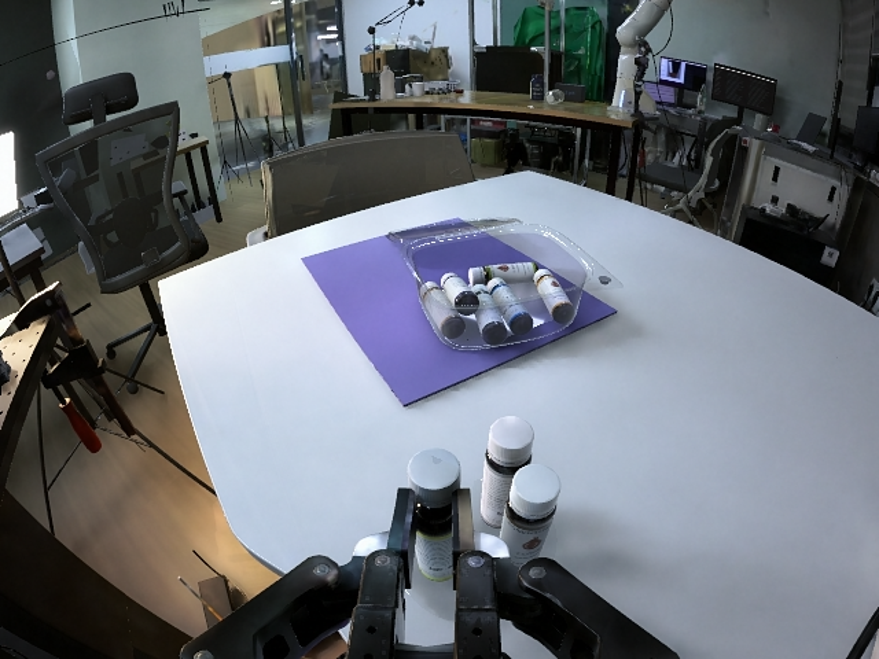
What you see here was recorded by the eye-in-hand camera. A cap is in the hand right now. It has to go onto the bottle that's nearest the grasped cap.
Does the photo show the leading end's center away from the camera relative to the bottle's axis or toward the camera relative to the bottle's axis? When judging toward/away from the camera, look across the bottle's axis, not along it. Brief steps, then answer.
Leading end at (434, 486), bottle at (435, 502)
Gap along the axis ≈ 9.3 mm
Pushed straight on, it lands at (435, 498)
Its miss has a component of 4.1 px away from the camera
Scale that way ≈ 1.92 px/mm
Offset = 4.1 / 1.92 = 2.1 mm
Answer: Away
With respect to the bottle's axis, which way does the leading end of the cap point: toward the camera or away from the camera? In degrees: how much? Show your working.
If it were straight, the cap would be seen about 33° from end-on
It's seen about 33° from end-on
Its top leans 33 - 33 = 0°
Answer: 0 degrees
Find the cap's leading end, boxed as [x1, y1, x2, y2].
[409, 466, 460, 508]
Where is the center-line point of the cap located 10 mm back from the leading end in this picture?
(434, 473)
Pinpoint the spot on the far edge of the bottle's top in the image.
(434, 486)
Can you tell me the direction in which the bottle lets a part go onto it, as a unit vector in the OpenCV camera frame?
[0.03, 0.81, 0.58]
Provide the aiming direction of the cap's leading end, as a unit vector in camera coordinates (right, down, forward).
[0.01, 0.81, 0.58]
